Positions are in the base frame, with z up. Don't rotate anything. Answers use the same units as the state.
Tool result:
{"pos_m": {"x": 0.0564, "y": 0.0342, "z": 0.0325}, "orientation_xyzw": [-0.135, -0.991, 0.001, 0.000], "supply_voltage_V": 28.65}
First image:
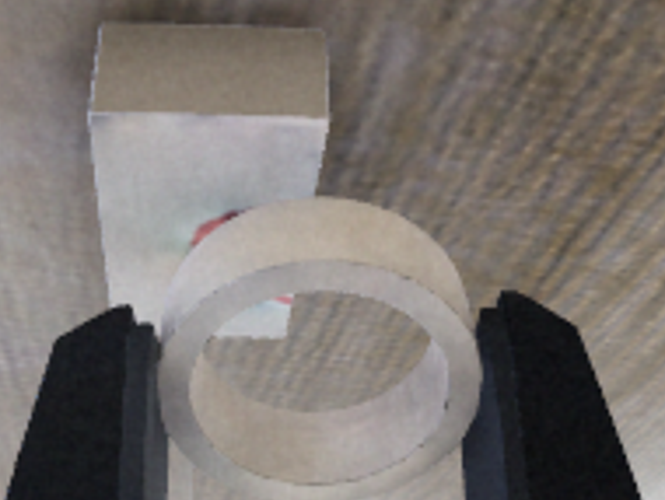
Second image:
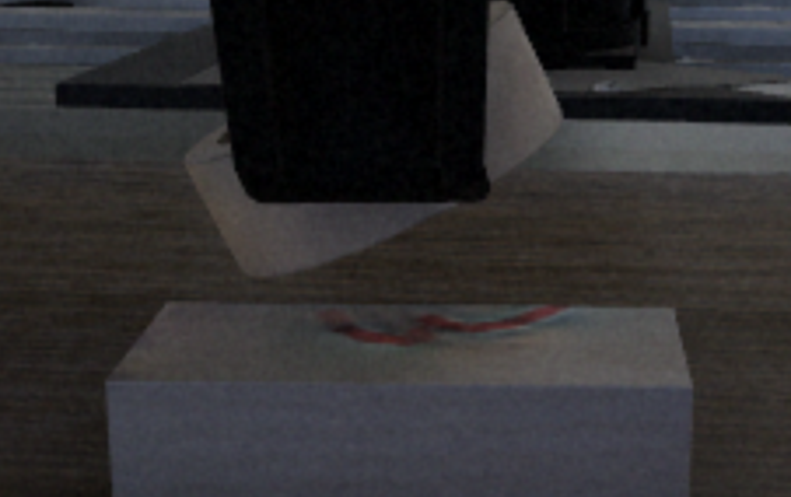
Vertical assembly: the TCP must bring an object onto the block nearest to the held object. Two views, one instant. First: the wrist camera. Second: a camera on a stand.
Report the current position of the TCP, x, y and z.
{"x": 0.0564, "y": 0.0342, "z": 0.0325}

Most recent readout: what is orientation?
[-0.135, -0.991, 0.001, 0.000]

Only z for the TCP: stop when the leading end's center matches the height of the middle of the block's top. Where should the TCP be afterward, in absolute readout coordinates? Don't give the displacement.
{"x": 0.0564, "y": 0.0342, "z": 0.0193}
